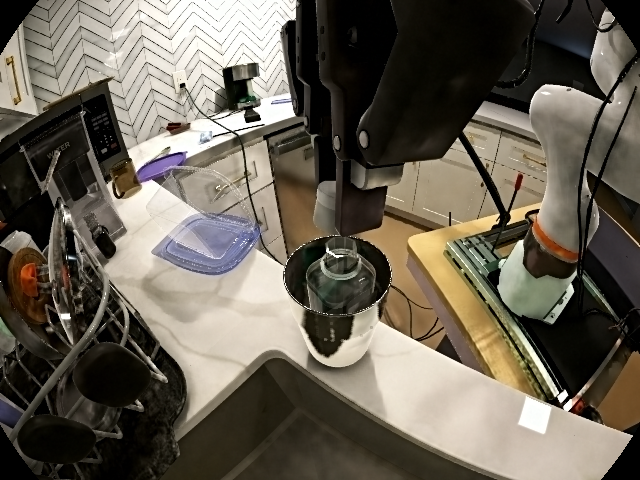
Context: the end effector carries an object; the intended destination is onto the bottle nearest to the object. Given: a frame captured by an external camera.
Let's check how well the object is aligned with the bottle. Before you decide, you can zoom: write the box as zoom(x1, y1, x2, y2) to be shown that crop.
zoom(290, 190, 390, 290)
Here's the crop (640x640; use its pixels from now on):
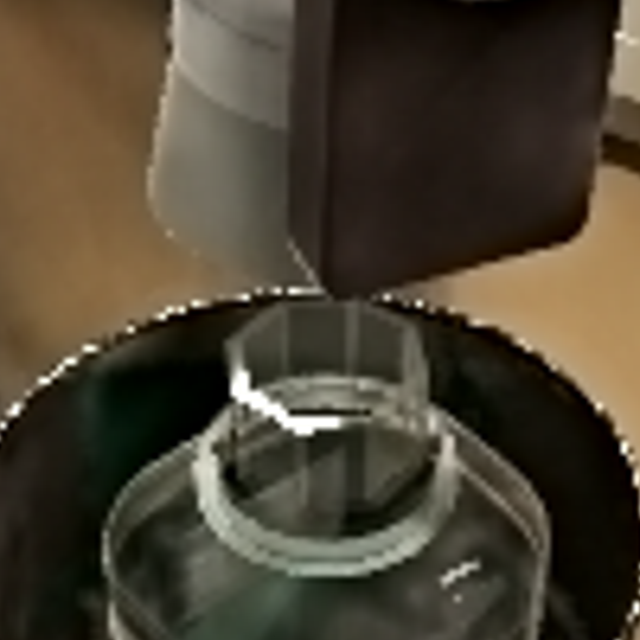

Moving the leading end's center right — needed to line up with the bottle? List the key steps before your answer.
Leading end at [290, 208], bottle at [326, 358]
Gap along the axis ≈ 16.7 mm
Pushed straight on, it lands at [294, 365]
Its miss has a component of 31.8 px left
Scale that way ≈ 11.59 px/mm
Offset = 31.8 / 11.59 = 2.7 mm
Final answer: Yes

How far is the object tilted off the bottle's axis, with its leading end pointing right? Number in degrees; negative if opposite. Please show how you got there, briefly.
Leading end at [290, 208]
10 mm back along its center line: [313, 99]
If it were straight, that would be at [287, 102]
The difference has a component of 26.1 px right
At about 13.13 px/mm, that's 26.1 / 13.13 = 2.0 mm
Its tail end leans asin(2.0 / 10) = 12° that way, so its leading end points left
Final answer: -12
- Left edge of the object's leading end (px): [146, 186]
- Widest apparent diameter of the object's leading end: 290 px
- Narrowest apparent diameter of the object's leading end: 150 px
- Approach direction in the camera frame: [0.06, 0.76, 0.64]
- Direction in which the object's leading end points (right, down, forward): [-0.14, 0.80, 0.58]
